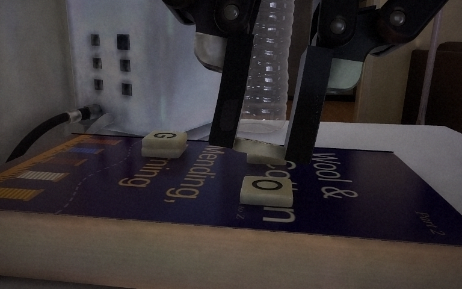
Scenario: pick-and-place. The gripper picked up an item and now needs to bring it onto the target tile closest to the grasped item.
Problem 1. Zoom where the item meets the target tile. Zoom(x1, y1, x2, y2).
zoom(170, 90, 330, 250)
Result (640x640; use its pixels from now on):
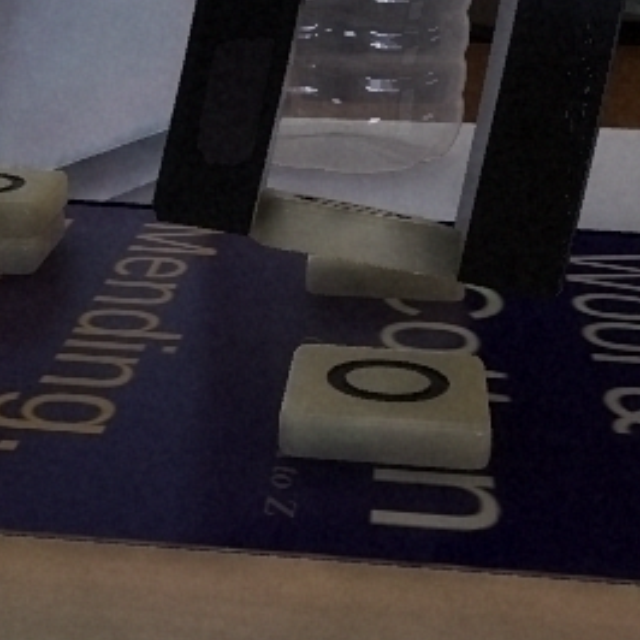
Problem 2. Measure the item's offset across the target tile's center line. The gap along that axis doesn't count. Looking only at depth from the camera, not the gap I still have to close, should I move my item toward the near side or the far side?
Toward the near side.
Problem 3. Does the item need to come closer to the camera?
Yes.
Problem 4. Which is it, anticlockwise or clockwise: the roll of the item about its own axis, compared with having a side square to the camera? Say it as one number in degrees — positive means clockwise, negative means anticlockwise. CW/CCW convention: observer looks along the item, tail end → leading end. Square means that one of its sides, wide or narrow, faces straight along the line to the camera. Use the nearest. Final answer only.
-12
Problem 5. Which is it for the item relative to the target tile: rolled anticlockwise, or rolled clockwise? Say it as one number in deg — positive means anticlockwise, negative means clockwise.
13
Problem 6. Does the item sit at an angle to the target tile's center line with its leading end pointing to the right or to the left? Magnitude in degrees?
Left, 8°
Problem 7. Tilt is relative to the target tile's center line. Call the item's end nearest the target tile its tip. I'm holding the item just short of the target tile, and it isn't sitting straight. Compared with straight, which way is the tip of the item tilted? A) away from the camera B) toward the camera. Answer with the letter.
B
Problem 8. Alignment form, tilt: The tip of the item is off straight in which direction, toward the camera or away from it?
The tip is off straight by 13° toward the camera.
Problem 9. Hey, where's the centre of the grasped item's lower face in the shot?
[344, 252]
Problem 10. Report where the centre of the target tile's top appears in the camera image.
[387, 380]
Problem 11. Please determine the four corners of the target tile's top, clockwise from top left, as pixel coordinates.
[294, 339], [485, 351], [494, 428], [277, 412]
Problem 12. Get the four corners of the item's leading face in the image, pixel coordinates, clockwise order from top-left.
[232, 225], [416, 258], [468, 283], [259, 245]
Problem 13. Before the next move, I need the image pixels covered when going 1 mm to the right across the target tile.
10.5
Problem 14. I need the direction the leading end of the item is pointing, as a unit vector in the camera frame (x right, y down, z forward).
[-0.19, 0.98, 0.06]
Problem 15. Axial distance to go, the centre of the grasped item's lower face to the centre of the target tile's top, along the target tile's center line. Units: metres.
0.012 m
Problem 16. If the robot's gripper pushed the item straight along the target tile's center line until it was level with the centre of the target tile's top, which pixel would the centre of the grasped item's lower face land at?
[338, 371]
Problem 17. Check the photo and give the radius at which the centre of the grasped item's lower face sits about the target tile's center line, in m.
0.005 m
